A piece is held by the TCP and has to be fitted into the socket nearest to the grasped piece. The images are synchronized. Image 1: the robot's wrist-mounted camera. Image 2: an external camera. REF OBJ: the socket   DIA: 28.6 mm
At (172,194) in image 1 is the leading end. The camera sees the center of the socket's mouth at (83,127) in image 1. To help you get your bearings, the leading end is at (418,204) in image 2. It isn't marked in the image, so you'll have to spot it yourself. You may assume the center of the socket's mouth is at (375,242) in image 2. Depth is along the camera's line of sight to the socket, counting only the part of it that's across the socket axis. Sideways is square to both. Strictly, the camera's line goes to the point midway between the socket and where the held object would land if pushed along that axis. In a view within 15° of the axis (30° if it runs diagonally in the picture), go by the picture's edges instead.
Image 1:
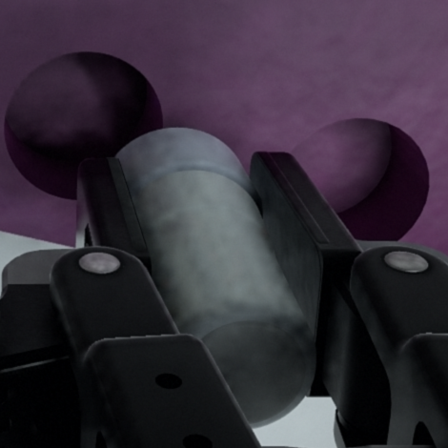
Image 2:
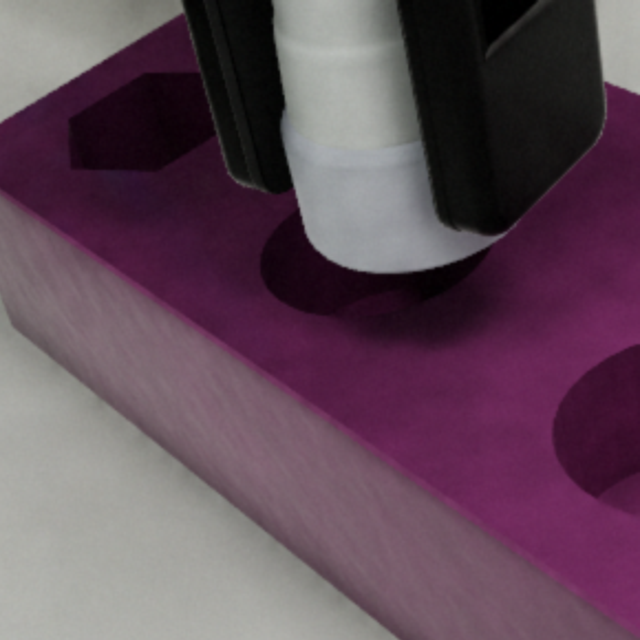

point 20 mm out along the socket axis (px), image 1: (95,172)
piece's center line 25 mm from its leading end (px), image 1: (201,267)
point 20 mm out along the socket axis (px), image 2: (346,103)
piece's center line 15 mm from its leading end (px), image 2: (395,88)
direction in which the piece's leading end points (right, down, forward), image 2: [0.34, 0.70, 0.63]
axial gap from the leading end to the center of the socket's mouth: 14 mm
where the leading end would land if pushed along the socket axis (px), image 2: (436,302)
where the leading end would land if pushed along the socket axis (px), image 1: (158,162)
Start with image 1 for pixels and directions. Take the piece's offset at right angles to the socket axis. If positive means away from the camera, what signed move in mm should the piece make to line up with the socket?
-11 mm
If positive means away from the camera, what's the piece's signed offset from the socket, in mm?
+11 mm
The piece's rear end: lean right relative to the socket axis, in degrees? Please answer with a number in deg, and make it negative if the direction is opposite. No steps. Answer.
-1
